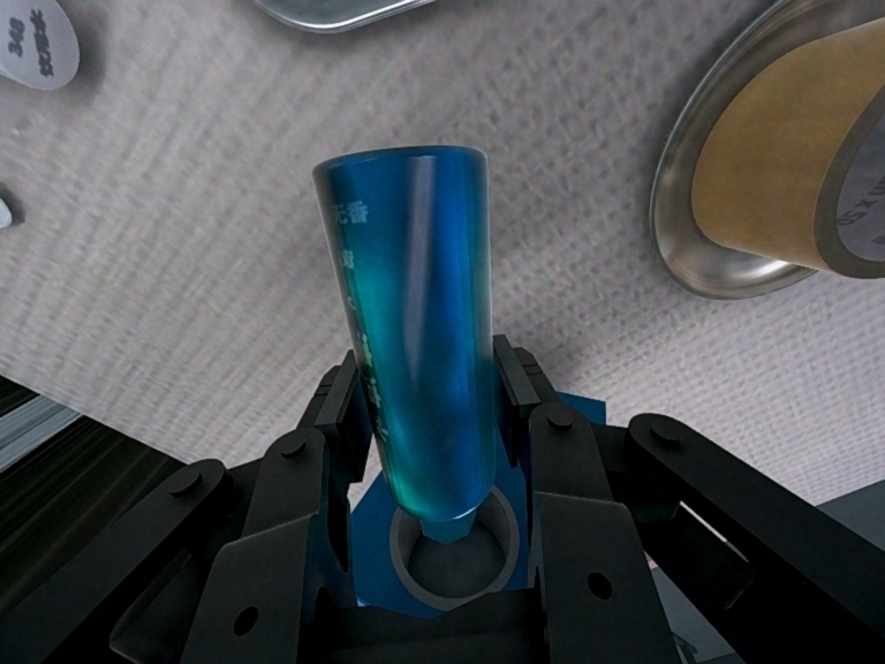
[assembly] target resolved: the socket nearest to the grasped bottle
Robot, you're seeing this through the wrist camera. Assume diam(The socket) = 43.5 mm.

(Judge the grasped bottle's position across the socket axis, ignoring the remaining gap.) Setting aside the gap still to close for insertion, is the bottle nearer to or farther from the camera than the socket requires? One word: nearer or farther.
farther

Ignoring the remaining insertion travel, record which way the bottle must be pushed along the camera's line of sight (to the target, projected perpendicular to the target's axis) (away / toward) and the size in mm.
Toward, 4.3 mm

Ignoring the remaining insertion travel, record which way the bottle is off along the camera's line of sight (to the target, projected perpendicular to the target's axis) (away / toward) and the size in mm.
Away, 4.3 mm

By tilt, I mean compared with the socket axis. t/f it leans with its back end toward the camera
false

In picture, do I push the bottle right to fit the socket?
Yes

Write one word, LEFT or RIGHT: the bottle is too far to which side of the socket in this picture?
LEFT
